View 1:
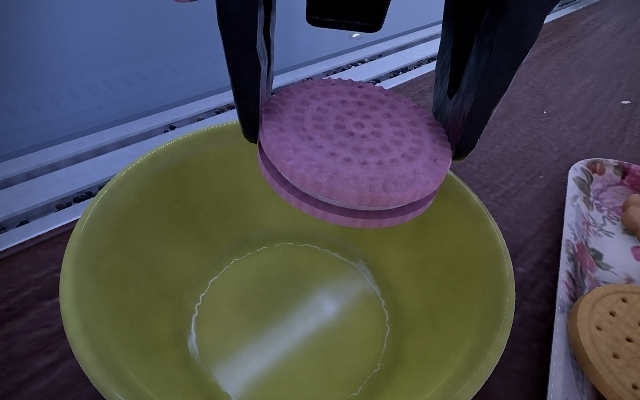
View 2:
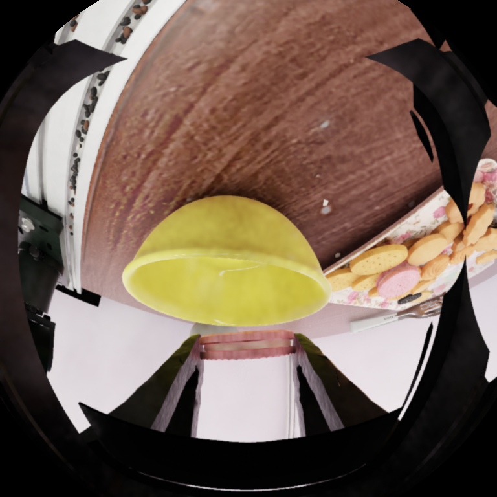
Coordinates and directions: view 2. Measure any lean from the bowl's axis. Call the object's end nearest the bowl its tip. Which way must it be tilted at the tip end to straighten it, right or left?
right
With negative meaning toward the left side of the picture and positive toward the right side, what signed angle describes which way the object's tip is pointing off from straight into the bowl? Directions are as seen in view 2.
-5°
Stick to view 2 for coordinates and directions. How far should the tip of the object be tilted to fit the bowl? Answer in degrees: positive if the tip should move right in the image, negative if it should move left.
+5°
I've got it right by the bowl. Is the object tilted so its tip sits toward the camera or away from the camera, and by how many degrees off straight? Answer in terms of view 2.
Tip toward the camera, 3°
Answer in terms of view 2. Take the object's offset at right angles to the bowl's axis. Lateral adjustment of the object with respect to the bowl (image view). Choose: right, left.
Left
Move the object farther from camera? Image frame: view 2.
Yes
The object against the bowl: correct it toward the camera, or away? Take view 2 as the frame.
away
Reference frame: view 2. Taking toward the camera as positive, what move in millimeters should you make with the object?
-8 mm
